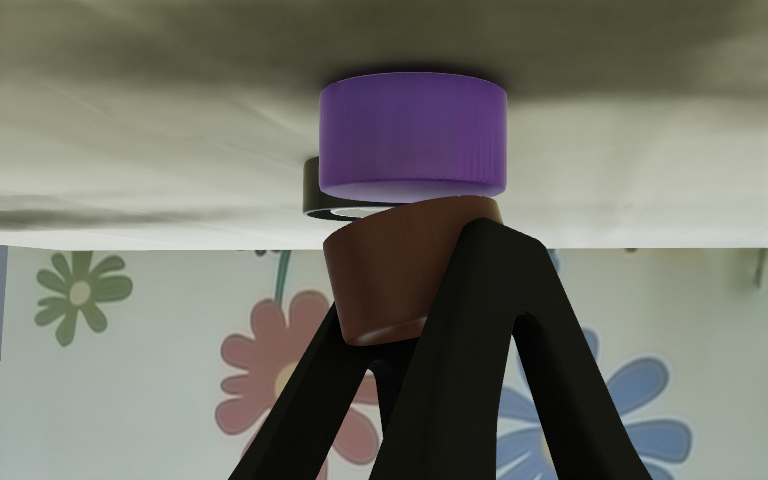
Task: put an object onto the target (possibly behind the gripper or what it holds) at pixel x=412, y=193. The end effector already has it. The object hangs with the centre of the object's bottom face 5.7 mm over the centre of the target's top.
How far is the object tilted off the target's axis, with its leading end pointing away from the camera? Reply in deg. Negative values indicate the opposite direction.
8
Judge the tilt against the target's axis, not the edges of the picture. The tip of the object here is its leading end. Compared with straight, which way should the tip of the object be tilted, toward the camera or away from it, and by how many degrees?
Toward the camera, 8°
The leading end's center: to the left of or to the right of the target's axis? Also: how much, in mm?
0.4 mm left
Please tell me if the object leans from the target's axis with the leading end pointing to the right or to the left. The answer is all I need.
Left
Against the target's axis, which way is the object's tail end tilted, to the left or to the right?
Right
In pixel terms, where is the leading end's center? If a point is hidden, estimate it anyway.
[409, 225]
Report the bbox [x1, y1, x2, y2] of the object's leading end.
[321, 194, 497, 252]
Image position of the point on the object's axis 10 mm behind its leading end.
[424, 284]
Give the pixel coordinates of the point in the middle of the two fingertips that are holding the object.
[440, 258]
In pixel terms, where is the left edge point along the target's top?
[319, 193]
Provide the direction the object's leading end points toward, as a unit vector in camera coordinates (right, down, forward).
[-0.23, -0.95, 0.21]
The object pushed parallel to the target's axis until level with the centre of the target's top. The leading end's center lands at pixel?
[410, 191]
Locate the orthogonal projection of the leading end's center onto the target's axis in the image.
[412, 227]
